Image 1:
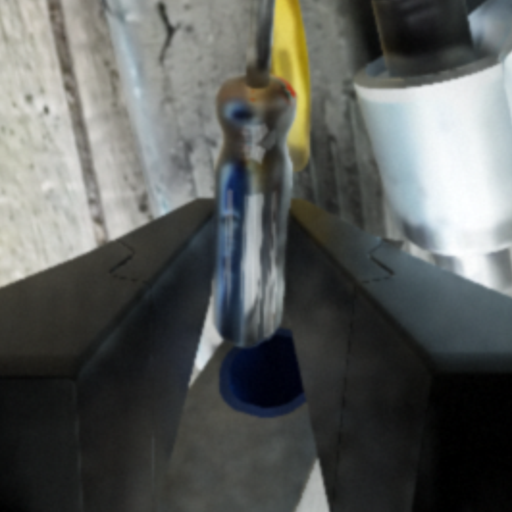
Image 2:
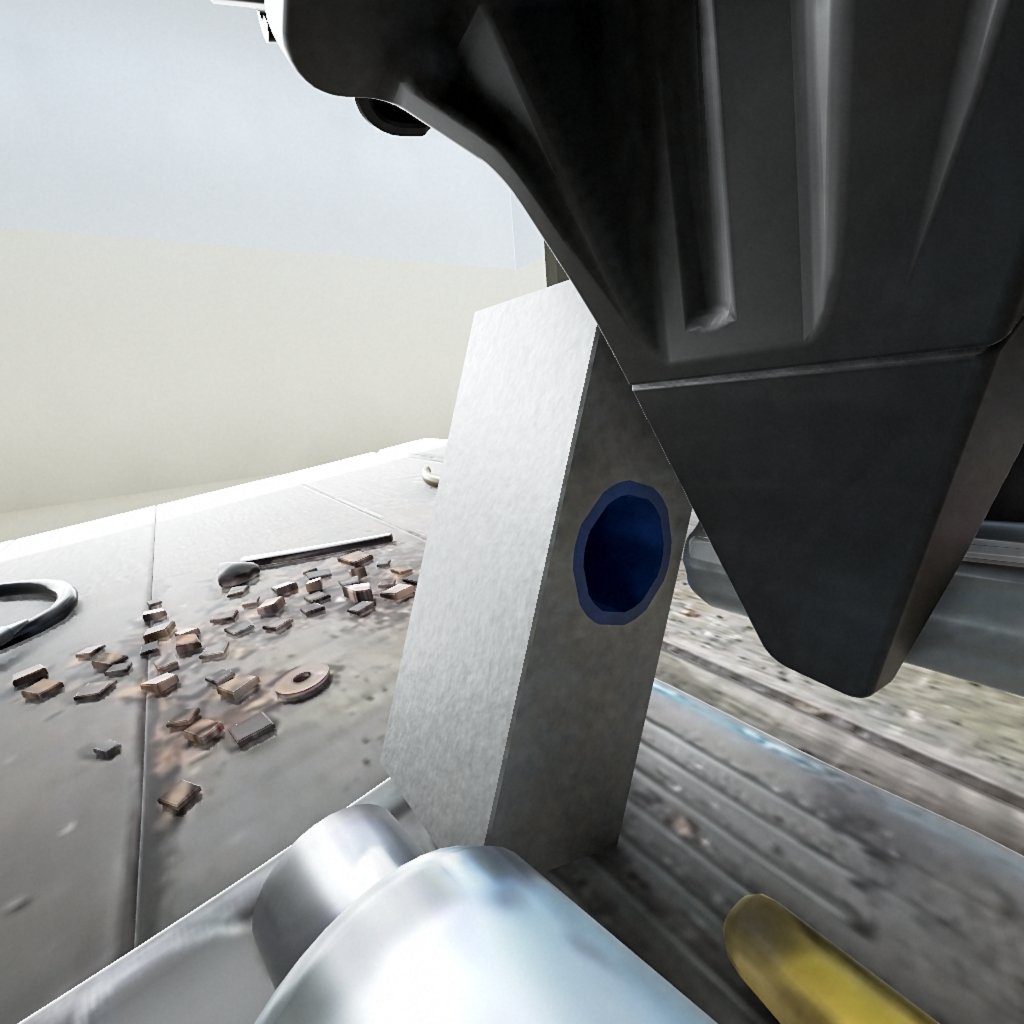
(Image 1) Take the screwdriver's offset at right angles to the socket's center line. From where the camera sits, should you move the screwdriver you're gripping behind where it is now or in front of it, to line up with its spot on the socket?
Behind
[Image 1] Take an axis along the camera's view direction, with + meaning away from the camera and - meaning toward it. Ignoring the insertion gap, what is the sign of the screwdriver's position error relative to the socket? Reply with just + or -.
-
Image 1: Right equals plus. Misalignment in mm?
-4 mm
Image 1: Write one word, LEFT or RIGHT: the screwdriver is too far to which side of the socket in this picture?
LEFT
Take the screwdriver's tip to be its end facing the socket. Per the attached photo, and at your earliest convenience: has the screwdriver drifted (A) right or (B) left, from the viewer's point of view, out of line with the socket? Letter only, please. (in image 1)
B
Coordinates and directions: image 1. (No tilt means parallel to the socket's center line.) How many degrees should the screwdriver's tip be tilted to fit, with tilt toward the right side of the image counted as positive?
9°
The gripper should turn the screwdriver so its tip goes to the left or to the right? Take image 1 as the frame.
So the tip goes to the right.
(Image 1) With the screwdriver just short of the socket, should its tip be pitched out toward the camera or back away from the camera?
Out toward the camera
